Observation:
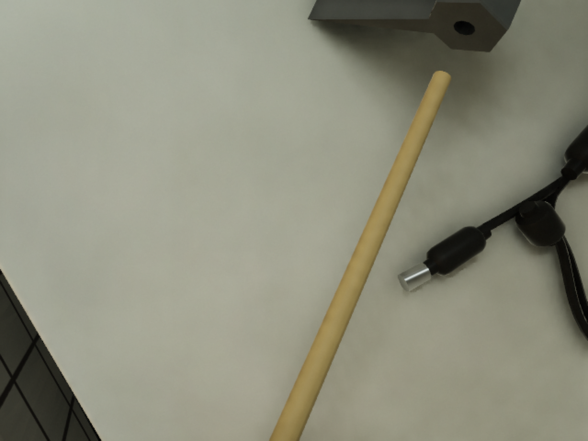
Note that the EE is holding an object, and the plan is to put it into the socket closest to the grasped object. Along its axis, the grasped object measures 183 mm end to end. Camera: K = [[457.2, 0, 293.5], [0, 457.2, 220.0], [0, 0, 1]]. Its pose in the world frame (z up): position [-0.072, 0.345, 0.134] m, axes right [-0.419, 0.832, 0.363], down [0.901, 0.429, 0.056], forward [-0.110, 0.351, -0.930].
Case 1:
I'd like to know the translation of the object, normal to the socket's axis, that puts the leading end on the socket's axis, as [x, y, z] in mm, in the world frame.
[0.0, 2.1, -3.3]
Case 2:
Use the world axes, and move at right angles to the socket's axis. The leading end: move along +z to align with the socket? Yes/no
no
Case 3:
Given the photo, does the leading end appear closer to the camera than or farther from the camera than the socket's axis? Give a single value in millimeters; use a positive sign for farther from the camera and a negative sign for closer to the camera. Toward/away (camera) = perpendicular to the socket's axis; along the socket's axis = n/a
-4
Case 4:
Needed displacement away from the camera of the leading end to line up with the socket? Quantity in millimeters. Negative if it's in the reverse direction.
4
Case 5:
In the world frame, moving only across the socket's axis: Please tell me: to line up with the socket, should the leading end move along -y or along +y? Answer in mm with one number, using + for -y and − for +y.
-2
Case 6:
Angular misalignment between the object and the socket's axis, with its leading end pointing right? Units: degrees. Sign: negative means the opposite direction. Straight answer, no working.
0
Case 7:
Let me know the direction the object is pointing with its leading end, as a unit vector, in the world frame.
[-1.00, 0.04, -0.08]
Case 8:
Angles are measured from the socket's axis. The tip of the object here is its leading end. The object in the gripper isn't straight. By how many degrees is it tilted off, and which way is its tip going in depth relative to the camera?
5°, tip away from the camera
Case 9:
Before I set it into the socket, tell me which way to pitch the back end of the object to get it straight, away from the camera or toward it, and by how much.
Away from the camera by 5°
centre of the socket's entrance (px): (464, 28)
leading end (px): (442, 76)
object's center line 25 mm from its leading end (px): (403, 166)
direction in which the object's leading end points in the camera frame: [0.42, -0.88, 0.20]
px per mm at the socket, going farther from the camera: 2.5
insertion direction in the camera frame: [0.42, -0.90, 0.11]
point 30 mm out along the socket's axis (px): (417, 133)
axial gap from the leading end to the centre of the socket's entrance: 16 mm
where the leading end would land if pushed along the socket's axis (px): (468, 18)
